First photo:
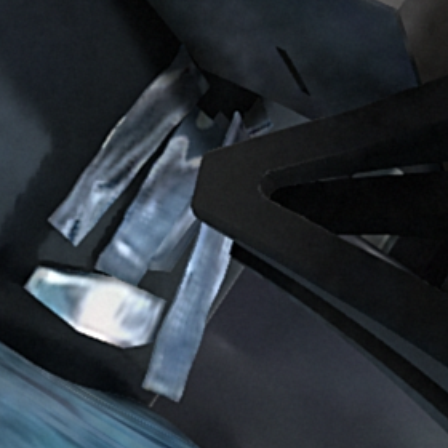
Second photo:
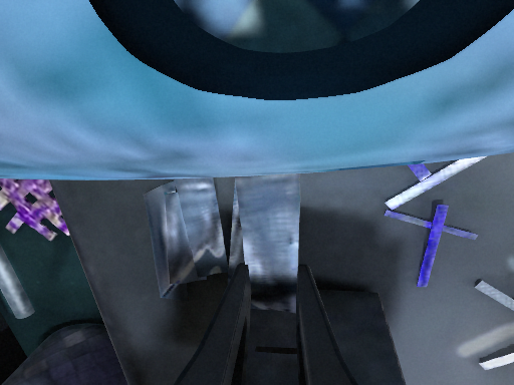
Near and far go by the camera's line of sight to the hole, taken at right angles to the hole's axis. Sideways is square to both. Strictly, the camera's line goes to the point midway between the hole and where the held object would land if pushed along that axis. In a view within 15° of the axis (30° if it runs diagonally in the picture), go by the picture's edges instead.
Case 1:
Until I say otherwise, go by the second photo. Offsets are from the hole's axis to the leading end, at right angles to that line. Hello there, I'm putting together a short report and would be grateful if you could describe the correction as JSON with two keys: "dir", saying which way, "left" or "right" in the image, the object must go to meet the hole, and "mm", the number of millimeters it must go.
{"dir": "right", "mm": 1.6}
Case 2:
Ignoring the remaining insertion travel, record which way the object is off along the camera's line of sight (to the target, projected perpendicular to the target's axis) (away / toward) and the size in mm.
Away, 1.8 mm
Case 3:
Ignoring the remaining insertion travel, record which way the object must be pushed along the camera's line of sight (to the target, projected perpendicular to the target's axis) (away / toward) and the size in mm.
Toward, 1.8 mm
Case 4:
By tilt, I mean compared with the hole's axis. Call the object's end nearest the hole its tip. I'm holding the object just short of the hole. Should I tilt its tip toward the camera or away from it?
Toward the camera.
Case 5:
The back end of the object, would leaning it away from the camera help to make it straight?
Yes
